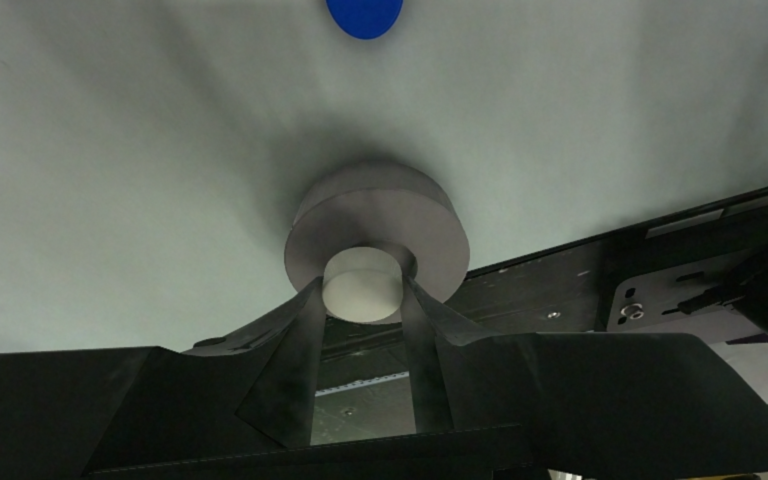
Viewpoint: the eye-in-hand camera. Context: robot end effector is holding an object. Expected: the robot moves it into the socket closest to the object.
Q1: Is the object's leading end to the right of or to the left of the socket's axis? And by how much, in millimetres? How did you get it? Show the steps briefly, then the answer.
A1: Leading end at (363, 276), socket at (378, 270)
Gap along the axis ≈ 7.1 mm
Pushed straight in, it lands at (363, 267)
Its miss has a component of 14.5 px to the left
Scale that way ≈ 1.72 px/mm
Offset = 14.5 / 1.72 = 8.4 mm
So: 8.4 mm left
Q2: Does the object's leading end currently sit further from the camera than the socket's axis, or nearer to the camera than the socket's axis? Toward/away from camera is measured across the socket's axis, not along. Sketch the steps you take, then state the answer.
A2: Leading end at (363, 276), socket at (378, 270)
Gap along the axis ≈ 7.1 mm
Pushed straight in, it lands at (363, 267)
Its miss has a component of 2.9 px nearer to the camera
Scale that way ≈ 1.24 px/mm
Offset = 2.9 / 1.24 = 2.3 mm
So: Nearer
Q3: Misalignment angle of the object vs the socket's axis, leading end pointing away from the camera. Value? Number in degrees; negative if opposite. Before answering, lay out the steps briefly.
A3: If it were straight, the object would be seen about 46° from end-on
It's seen about 46° from end-on
Its tail end leans 46 - 46 = 0°
So: 0
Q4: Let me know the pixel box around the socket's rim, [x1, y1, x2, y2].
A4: [337, 238, 417, 296]
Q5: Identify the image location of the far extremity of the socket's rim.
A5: (377, 296)
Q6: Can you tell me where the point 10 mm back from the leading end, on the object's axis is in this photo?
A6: (363, 289)
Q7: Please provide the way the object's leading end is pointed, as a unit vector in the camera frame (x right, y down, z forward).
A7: [-0.04, -0.61, 0.79]
